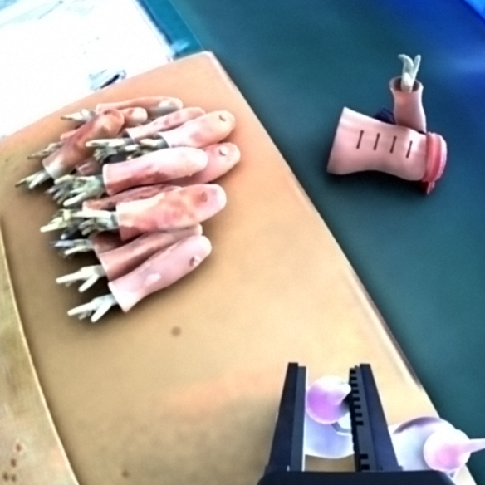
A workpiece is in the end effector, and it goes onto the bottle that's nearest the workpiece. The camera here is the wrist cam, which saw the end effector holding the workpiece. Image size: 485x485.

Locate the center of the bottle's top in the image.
(348, 416)

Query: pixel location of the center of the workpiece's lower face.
(325, 401)

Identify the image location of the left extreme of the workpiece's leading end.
(303, 401)

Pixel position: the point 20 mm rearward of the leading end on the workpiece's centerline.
(335, 394)

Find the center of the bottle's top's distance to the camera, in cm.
16.1 cm

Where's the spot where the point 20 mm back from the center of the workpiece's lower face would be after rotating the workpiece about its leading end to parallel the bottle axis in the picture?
(336, 395)

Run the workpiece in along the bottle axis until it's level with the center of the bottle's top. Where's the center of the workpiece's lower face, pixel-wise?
(325, 401)

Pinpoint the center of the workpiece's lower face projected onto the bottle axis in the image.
(348, 416)

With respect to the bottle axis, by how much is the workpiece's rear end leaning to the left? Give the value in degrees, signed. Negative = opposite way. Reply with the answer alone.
1

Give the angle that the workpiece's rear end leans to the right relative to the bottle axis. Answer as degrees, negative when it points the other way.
-1

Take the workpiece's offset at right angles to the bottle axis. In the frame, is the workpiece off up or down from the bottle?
up

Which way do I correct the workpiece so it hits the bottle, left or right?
right

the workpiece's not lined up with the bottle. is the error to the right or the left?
to the left
